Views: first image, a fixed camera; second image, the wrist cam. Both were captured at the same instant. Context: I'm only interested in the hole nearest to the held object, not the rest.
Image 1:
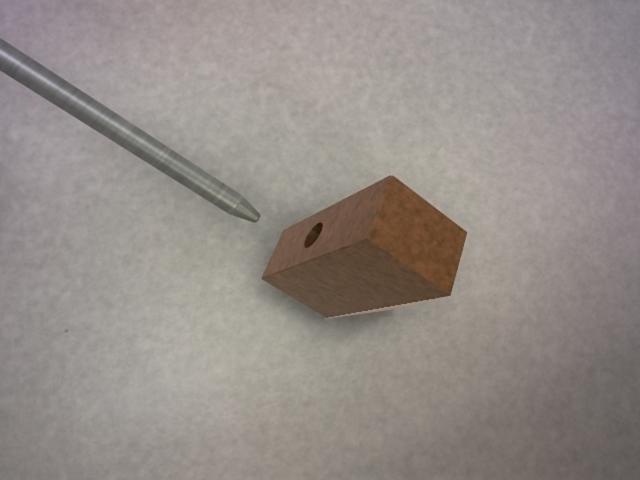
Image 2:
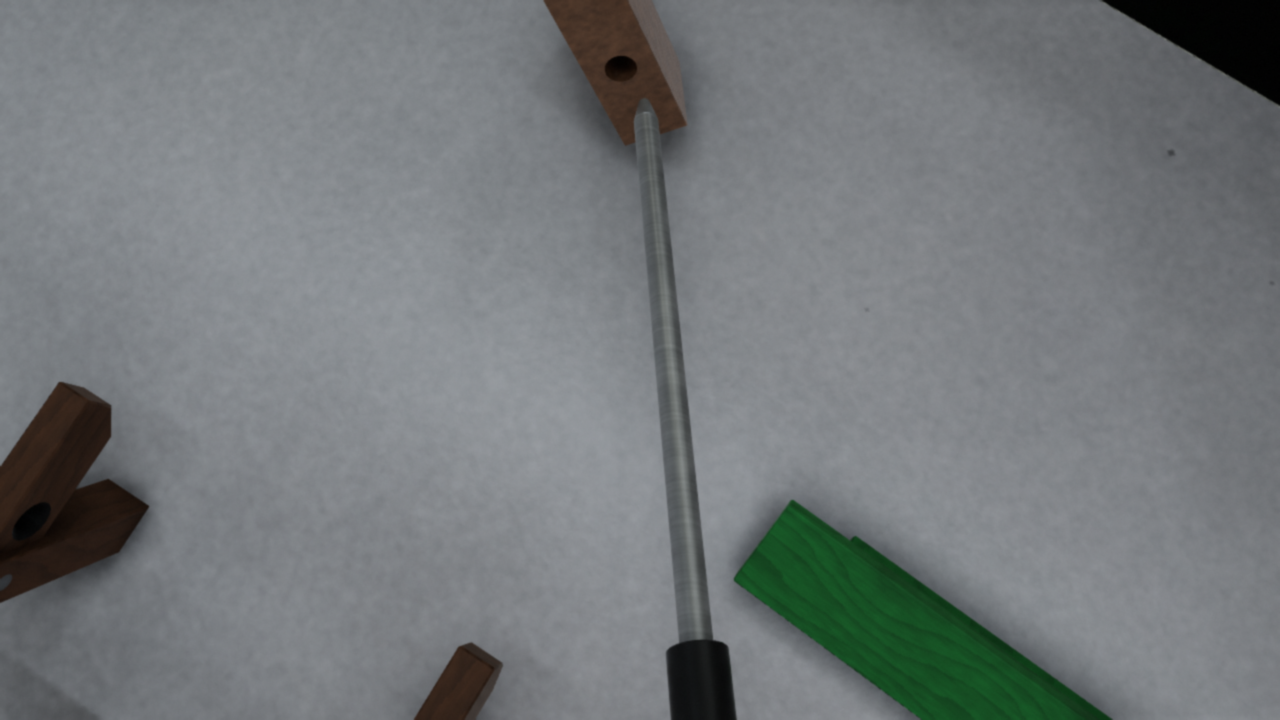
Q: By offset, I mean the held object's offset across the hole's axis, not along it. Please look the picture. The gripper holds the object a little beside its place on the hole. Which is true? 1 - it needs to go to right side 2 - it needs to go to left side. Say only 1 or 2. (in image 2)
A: 2
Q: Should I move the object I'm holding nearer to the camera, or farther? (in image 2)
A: I should move it farther.
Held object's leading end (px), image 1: (258, 218)
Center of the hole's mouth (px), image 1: (313, 235)
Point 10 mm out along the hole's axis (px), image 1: (285, 216)
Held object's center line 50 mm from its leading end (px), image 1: (78, 104)
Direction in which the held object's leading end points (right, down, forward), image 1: [0.78, 0.51, 0.36]
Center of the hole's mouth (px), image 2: (620, 68)
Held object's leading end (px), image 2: (644, 101)
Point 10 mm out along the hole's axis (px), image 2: (622, 95)
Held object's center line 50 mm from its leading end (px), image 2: (659, 257)
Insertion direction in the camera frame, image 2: [-0.06, -0.83, 0.55]
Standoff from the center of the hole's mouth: 17.1 mm
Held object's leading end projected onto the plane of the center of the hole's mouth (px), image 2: (639, 56)
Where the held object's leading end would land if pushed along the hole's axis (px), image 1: (309, 251)
